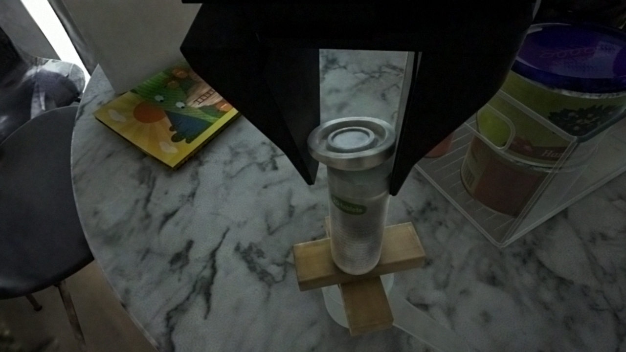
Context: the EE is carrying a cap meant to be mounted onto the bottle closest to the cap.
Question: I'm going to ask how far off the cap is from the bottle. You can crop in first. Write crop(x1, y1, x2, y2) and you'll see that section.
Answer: crop(300, 90, 440, 230)
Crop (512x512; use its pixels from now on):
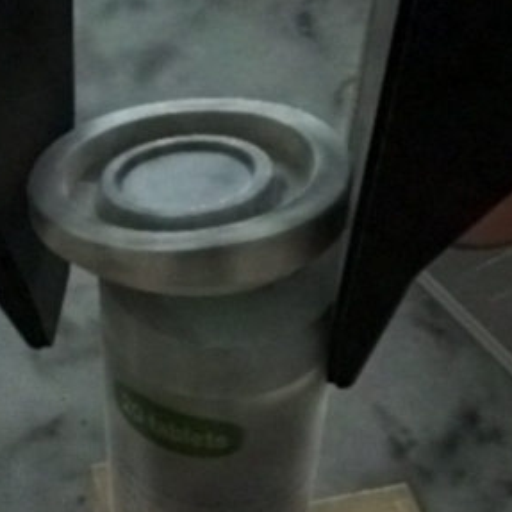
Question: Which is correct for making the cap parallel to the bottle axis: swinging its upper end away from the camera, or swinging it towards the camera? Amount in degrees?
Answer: 12.6° towards
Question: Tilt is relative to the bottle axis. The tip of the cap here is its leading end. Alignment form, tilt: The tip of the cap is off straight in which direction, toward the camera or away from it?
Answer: The tip is off straight by 12.6° toward the camera.
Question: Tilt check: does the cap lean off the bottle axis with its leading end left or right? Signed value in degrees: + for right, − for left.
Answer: 1.0
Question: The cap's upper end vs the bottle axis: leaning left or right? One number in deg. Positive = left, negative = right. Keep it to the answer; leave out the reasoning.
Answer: 1.0
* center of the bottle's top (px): (221,249)
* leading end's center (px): (188,219)
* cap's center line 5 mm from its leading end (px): (189,179)
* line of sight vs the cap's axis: 56.9°
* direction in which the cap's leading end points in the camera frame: [0.06, 0.80, 0.60]
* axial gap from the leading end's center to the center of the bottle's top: 5.0 mm
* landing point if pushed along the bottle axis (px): (188,250)
